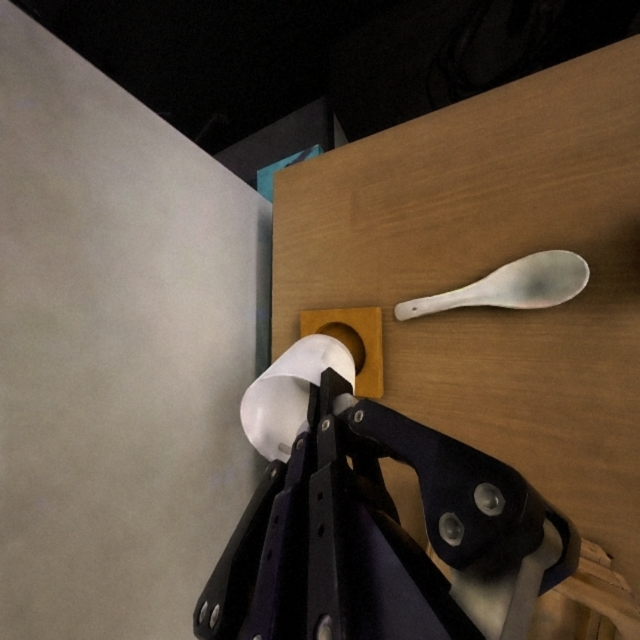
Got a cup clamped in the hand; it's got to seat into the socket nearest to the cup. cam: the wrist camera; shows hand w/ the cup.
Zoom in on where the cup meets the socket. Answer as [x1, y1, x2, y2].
[210, 250, 430, 470]
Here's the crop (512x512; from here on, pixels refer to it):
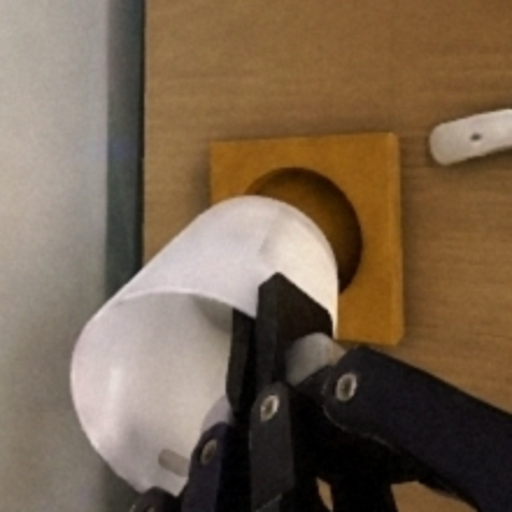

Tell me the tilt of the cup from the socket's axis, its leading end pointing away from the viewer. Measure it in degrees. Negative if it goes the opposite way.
9

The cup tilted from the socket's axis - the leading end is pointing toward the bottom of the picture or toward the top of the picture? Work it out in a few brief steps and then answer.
Leading end at (258, 268)
50 mm back along its center line: (226, 337)
If it were straight, that would be at (189, 290)
The difference has a component of 55.3 px toward the bottom of the picture
At about 3.12 px/mm, that's 55.3 / 3.12 = 17.7 mm
Its back end leans asin(17.7 / 50) = 21° that way, so its leading end points toward the top of the picture
Final answer: Up

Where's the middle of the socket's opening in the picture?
(293, 237)

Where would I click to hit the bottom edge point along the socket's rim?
(313, 308)

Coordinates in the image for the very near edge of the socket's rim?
(359, 218)

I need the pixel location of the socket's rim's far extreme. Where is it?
(234, 254)

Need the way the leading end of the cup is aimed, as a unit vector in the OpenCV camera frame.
[0.21, -0.27, 0.94]

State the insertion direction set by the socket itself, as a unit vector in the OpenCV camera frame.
[0.46, 0.03, 0.89]

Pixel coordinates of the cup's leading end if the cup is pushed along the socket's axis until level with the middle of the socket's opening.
(295, 257)

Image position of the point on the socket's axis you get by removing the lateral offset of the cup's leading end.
(255, 246)
